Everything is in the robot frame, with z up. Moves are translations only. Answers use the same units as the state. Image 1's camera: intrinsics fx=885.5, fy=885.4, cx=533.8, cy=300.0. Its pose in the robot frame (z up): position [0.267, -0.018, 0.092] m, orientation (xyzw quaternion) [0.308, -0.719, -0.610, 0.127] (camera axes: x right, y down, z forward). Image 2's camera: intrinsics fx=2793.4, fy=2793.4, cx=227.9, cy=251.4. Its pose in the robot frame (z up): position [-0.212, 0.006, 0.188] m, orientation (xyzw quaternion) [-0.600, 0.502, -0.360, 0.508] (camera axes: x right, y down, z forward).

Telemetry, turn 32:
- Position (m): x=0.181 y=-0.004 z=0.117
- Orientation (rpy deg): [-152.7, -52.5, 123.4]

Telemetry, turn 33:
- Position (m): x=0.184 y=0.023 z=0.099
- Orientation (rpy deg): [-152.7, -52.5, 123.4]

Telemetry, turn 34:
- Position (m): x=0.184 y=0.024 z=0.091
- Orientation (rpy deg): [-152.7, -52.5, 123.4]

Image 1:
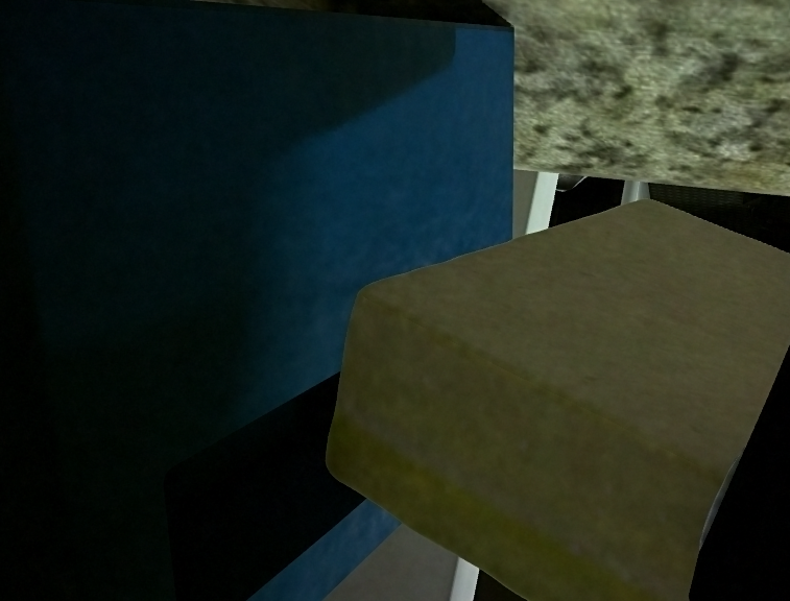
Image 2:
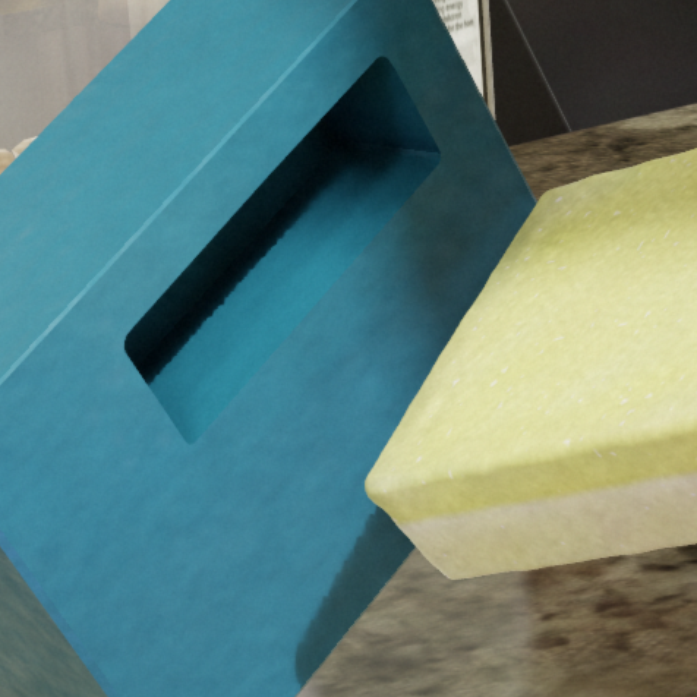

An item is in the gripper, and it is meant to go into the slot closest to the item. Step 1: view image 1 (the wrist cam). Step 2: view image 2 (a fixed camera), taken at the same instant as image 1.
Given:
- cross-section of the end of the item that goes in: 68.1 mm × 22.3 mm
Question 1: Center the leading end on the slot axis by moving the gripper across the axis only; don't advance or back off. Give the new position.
x=0.171 y=0.033 z=0.112
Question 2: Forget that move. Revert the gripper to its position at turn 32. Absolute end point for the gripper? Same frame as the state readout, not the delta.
x=0.181 y=-0.004 z=0.117
